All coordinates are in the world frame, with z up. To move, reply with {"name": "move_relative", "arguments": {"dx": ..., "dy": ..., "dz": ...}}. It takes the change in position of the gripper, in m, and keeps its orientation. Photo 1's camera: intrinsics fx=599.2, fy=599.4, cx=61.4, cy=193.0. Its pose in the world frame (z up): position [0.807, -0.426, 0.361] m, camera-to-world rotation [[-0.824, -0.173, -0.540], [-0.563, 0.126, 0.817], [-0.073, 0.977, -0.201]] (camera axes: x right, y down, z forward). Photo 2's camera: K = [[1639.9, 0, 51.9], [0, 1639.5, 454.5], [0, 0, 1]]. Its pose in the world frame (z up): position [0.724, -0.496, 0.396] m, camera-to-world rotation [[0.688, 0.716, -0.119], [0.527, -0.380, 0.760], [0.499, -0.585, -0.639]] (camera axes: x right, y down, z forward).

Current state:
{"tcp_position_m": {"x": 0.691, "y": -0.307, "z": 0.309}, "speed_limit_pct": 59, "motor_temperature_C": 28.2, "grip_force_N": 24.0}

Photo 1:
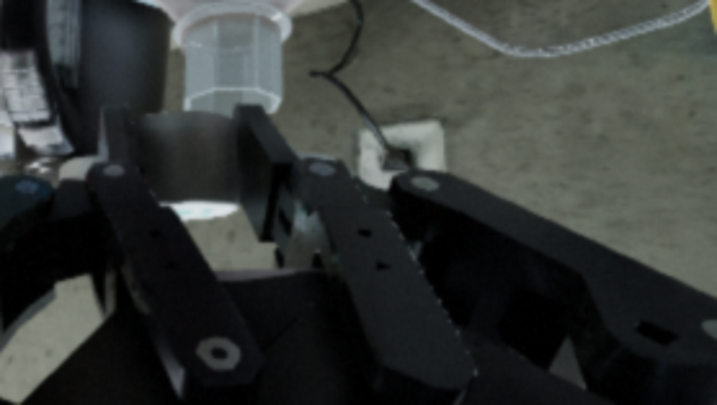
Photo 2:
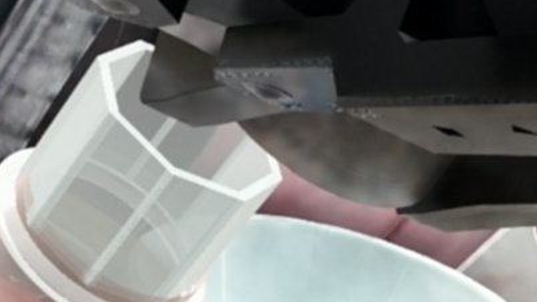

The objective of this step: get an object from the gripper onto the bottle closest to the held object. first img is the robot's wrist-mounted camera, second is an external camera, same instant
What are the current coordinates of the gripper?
{"x": 0.691, "y": -0.307, "z": 0.309}
